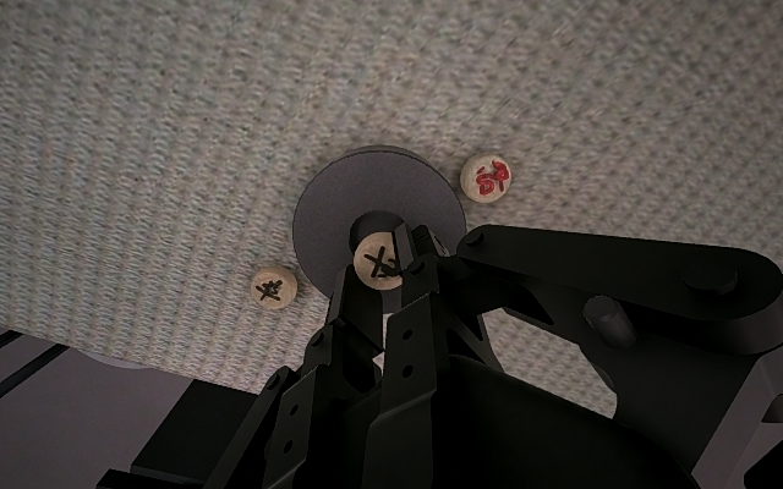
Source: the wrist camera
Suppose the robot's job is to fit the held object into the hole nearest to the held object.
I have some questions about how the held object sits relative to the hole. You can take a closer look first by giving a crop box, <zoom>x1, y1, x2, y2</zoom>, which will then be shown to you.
<zoom>300, 200, 430, 330</zoom>
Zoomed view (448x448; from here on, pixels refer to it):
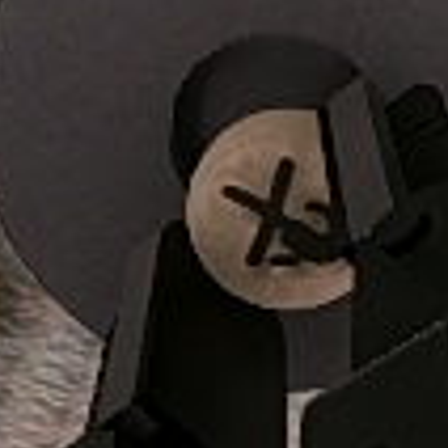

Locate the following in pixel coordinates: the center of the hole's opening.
(276, 138)

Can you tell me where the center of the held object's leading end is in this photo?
(287, 189)

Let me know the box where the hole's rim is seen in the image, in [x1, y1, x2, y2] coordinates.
[167, 33, 384, 236]

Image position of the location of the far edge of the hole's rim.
(272, 236)

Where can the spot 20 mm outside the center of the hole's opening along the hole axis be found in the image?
(272, 196)

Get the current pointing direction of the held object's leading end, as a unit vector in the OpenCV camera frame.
[-0.05, -0.42, 0.90]

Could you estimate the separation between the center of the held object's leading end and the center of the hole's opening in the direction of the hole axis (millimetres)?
11.5 mm

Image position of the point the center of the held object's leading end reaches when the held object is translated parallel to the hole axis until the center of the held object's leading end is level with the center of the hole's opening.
(289, 156)

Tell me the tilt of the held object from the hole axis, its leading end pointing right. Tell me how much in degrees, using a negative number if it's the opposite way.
-2

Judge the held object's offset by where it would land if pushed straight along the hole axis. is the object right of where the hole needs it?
yes

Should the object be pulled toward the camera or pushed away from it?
pulled

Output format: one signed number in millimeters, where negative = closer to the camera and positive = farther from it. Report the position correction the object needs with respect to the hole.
-2.7
